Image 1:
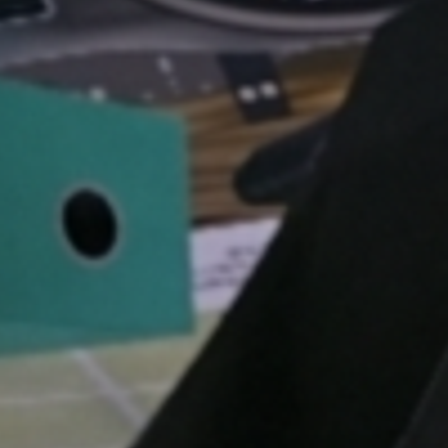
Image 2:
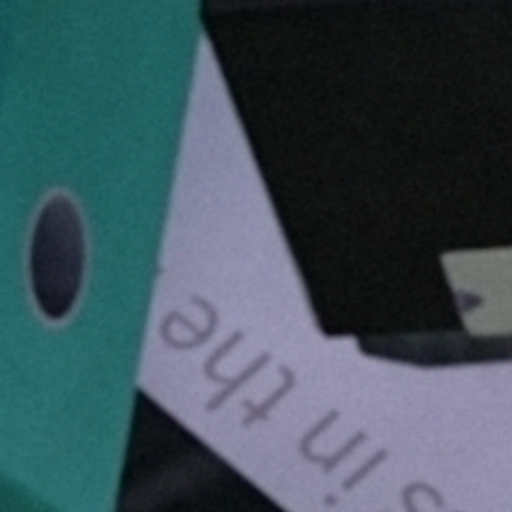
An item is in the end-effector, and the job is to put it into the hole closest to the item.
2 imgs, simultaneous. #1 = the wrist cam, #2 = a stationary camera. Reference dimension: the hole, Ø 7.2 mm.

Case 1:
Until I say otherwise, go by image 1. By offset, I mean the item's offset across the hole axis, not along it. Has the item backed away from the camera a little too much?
Yes

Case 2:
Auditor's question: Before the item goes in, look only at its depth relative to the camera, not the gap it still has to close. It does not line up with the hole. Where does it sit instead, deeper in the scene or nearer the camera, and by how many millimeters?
Deeper in the scene, 2.9 mm

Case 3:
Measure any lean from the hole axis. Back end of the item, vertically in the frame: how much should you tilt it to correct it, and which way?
7°, down

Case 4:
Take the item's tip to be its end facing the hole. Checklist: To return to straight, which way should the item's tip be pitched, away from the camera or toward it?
The tip should be pitched 7° toward the camera.

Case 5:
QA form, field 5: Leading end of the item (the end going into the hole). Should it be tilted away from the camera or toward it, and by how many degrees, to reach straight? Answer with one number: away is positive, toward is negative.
-7°

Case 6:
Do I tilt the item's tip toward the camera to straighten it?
Yes.
